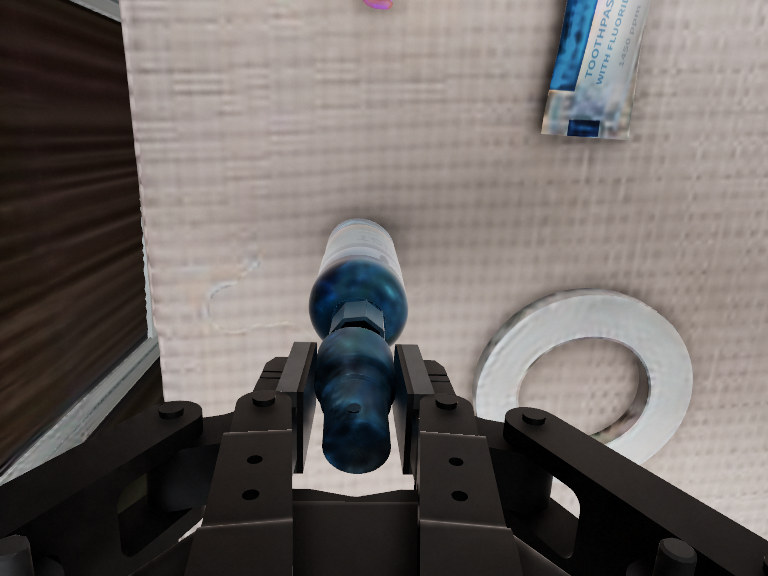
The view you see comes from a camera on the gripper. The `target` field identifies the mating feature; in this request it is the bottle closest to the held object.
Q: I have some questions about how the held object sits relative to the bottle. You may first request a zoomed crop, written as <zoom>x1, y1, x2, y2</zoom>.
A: <zoom>270, 270, 460, 460</zoom>
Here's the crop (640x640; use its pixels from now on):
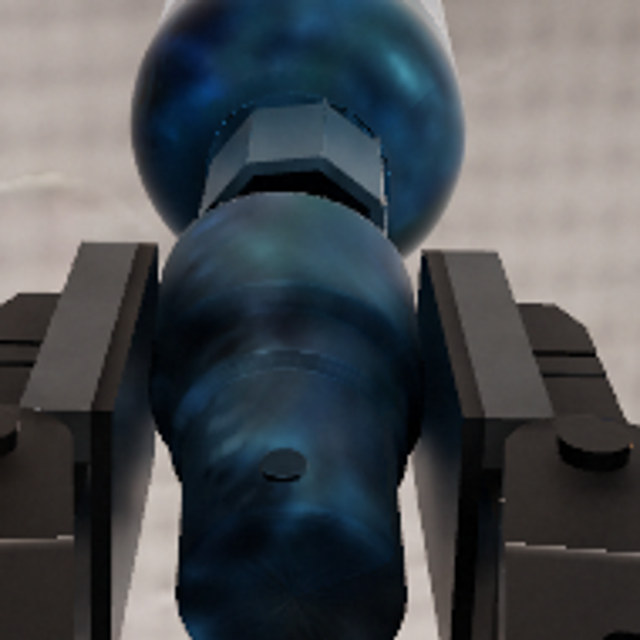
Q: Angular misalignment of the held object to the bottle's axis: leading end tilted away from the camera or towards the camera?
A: Towards
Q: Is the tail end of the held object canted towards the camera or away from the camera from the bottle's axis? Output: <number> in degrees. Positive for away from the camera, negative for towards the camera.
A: +7.5
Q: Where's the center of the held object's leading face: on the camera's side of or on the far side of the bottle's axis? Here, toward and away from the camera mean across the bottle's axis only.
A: Far side
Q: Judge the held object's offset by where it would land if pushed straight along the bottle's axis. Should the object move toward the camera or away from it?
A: toward
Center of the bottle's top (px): [294, 247]
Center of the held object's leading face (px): [287, 298]
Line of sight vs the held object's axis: 32.0 deg
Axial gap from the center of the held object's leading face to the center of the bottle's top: 1.6 mm
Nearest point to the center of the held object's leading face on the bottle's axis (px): [294, 254]
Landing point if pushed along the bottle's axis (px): [287, 291]
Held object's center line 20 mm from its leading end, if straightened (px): [281, 396]
